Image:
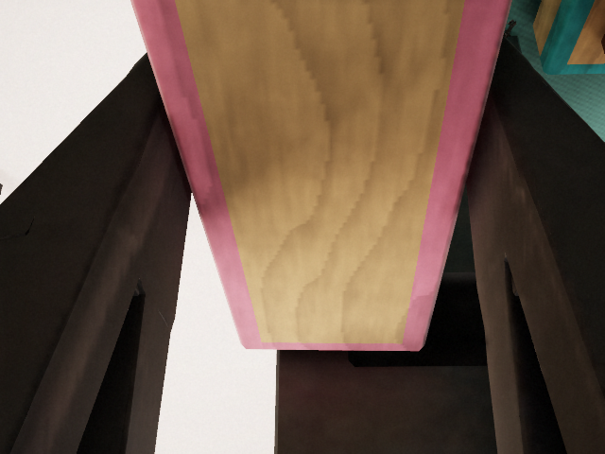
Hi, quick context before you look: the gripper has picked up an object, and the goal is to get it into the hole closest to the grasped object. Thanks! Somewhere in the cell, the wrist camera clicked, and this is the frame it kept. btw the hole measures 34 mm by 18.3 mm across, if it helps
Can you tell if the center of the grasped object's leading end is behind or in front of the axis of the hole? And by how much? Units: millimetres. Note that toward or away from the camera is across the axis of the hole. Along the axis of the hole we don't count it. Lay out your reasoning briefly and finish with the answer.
Leading end at (332, 310), hole at (440, 317)
Gap along the axis ≈ 4.7 mm
Pushed straight in, it lands at (332, 320)
Its miss has a component of 24.8 px toward the viewer
Scale that way ≈ 5.06 px/mm
Offset = 24.8 / 5.06 = 4.9 mm
=> in front, 4.9 mm
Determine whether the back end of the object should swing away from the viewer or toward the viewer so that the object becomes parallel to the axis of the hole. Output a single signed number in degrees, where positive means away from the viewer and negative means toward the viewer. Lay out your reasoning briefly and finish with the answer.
If it were straight, the object would be seen about 23° from end-on
It's seen about 26° from end-on
Its back end leans 26 - 23 = 3° away from the viewer, so its leading end points toward the viewer
=> -3
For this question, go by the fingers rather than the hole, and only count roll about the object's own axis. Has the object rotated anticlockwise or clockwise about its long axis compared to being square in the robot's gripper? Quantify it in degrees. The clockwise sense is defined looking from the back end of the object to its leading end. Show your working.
Across its leading end, its midline runs from (244, 310) to (421, 311)
Square in the fingers, that would run from (244, 311) to (421, 310)
So it's rolled about 1° clockwise
=> clockwise, 1°
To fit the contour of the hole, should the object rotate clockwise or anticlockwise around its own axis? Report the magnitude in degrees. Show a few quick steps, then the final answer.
Across its leading end, its midline runs from (244, 310) to (421, 311)
Matched to the hole, that would run from (244, 312) to (421, 309)
So it's rolled about 2° clockwise
=> anticlockwise, 2°
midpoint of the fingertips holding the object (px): (327, 105)
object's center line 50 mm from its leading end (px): (326, 122)
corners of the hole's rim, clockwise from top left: (345, 273), (525, 271), (542, 365), (348, 366)
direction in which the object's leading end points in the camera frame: [0.05, 0.54, 0.84]
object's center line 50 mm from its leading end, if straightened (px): (333, 139)
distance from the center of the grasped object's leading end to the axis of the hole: 19.8 mm
